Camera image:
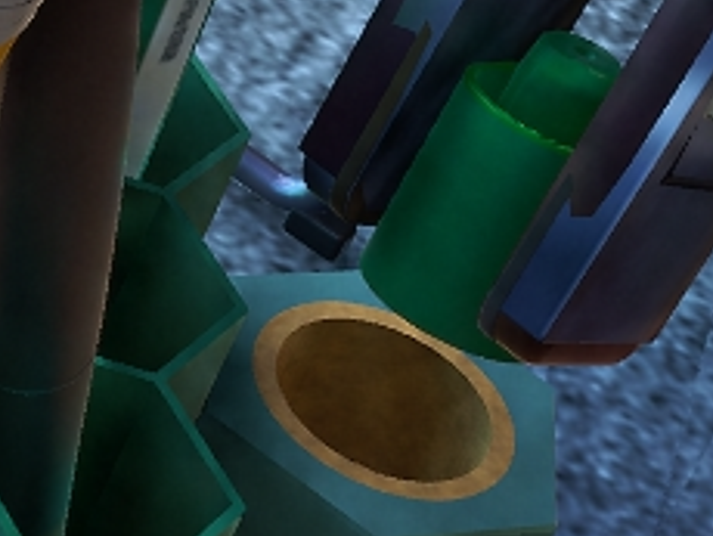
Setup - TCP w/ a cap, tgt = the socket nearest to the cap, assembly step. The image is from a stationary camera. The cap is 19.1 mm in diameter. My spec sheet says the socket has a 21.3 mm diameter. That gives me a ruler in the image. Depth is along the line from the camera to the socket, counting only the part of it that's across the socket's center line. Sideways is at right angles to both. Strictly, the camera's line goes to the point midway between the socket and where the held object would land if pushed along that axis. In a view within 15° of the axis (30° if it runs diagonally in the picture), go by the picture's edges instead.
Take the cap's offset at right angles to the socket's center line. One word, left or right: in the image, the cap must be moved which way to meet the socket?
left

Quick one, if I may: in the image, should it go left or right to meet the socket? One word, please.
left

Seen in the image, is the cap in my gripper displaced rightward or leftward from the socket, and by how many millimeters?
Rightward, 1.6 mm

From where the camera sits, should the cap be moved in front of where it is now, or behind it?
in front

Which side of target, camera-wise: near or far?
Far.

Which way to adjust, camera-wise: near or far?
Near.

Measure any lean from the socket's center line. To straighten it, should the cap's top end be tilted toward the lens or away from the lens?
Toward the lens, 13.2 degrees.
